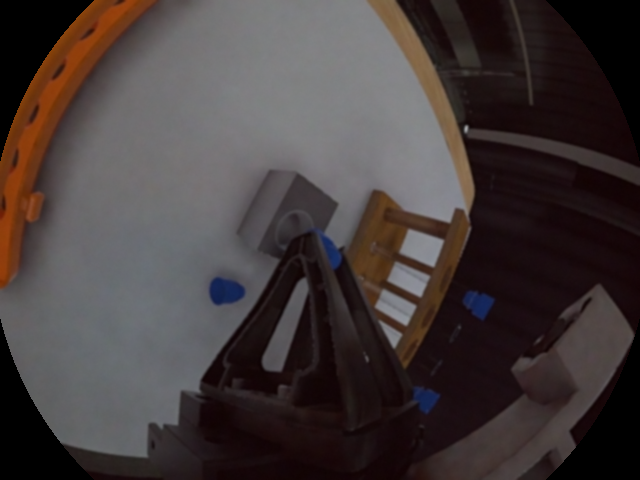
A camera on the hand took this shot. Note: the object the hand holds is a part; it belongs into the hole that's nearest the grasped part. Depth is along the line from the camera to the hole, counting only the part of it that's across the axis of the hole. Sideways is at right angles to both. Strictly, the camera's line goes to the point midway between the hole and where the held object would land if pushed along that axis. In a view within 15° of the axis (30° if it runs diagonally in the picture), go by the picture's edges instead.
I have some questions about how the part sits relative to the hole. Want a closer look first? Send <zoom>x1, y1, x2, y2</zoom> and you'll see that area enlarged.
<zoom>250, 170, 360, 280</zoom>
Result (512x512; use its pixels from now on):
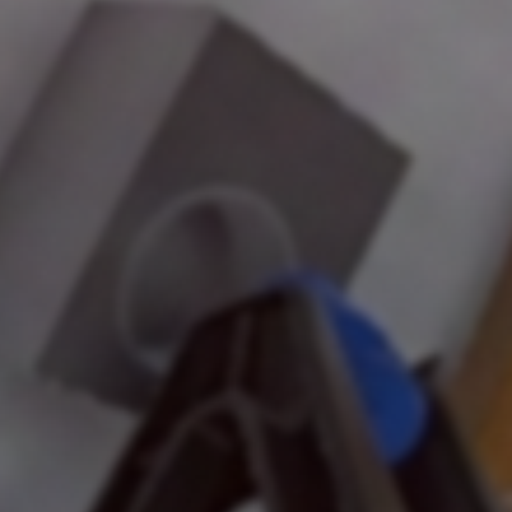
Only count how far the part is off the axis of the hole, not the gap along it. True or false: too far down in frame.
True
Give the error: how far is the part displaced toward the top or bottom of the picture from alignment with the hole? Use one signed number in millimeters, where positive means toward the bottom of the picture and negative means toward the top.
+1.5 mm
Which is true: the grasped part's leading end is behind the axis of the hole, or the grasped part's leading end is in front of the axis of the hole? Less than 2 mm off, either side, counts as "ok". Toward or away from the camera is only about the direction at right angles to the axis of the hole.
Behind
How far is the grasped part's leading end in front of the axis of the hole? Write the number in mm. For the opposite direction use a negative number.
-5.6
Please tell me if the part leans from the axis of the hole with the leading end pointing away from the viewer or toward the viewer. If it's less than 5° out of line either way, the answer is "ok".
ok
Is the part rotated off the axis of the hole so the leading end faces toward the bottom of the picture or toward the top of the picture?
Up
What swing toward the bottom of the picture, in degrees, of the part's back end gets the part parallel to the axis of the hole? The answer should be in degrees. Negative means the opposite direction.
-8
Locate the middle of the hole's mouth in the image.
[211, 291]
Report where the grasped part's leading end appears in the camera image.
[284, 343]
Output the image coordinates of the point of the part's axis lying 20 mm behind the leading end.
[393, 431]
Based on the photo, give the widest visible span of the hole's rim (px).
193 px
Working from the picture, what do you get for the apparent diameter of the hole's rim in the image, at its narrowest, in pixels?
154 px
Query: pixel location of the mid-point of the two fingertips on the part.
[326, 354]
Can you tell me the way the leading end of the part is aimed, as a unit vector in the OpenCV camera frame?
[-0.54, -0.40, 0.74]
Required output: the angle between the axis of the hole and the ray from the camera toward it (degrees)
37°
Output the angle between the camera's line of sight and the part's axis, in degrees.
41°
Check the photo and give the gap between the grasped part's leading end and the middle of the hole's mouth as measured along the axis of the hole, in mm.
8.3 mm
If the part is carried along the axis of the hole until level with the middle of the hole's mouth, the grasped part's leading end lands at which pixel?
[241, 321]
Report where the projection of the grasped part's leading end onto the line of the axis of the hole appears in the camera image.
[254, 312]
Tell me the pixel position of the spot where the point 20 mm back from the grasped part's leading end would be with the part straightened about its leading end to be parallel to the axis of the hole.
[410, 406]
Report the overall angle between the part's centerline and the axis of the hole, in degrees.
8°
